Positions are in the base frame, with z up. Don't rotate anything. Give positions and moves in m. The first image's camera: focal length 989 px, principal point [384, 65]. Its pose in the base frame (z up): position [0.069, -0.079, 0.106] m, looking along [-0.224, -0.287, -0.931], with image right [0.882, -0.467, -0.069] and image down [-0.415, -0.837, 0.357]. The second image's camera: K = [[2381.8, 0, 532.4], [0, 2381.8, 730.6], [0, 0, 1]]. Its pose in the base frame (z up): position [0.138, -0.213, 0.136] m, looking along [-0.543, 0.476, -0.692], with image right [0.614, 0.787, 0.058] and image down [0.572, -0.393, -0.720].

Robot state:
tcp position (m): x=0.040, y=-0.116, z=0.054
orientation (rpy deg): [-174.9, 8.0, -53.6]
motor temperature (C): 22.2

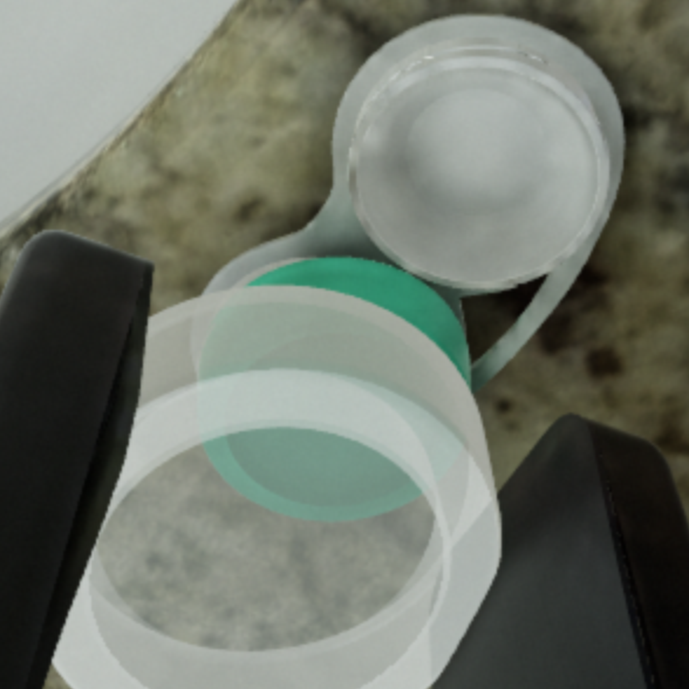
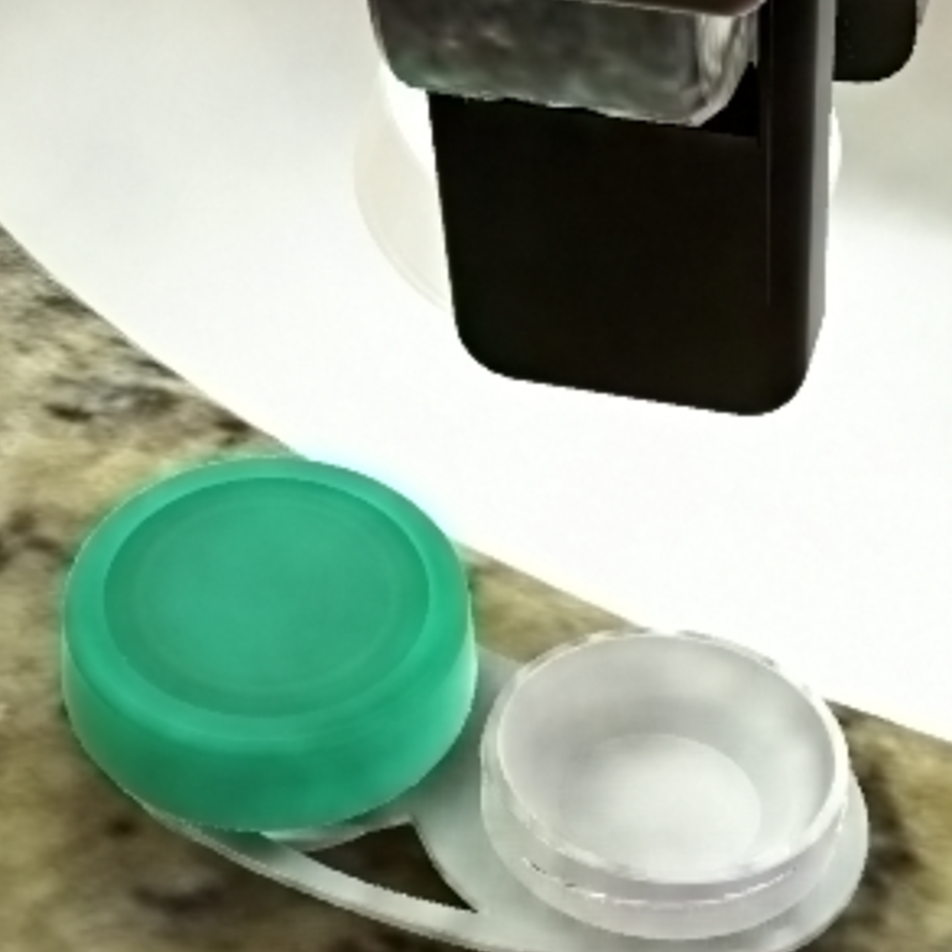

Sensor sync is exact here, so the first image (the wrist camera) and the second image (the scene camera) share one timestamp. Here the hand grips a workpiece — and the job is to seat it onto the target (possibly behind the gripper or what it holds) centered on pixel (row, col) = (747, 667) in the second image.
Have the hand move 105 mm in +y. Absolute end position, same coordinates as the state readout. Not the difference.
x=0.040, y=-0.011, z=0.054

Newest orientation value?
[-174.9, 8.0, -53.6]

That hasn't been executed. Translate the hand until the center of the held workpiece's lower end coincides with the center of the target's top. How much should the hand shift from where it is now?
x=0.016, y=-0.002, z=-0.037
